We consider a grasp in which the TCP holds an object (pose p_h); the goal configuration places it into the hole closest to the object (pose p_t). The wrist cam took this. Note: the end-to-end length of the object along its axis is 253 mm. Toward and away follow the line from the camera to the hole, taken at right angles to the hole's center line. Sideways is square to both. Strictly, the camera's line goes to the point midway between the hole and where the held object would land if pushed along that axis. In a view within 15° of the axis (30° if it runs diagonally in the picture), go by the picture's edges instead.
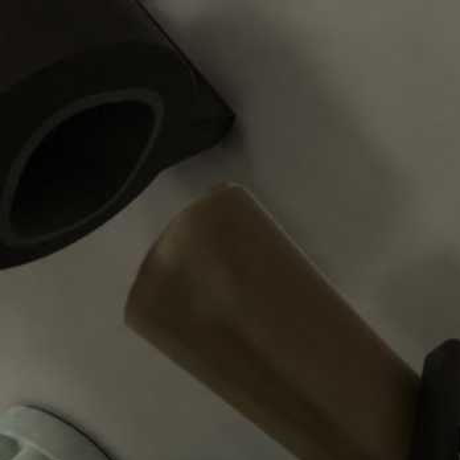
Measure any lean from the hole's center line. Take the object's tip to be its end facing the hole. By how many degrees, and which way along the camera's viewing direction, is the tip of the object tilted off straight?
6° away from the camera

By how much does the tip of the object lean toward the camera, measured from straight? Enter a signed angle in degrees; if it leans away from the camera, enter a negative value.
-6°

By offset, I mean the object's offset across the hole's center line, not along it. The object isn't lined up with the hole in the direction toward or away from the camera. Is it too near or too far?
Too near

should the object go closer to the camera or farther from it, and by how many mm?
farther from the camera, 15.7 mm

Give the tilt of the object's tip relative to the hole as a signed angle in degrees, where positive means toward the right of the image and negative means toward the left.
-4°

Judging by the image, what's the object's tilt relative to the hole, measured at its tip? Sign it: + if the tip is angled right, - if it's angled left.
-4°
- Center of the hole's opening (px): [86, 173]
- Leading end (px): [177, 251]
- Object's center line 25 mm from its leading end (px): [282, 344]
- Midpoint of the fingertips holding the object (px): [410, 410]
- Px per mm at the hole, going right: 5.1
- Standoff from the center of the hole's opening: 25.0 mm
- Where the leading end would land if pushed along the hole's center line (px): [61, 134]
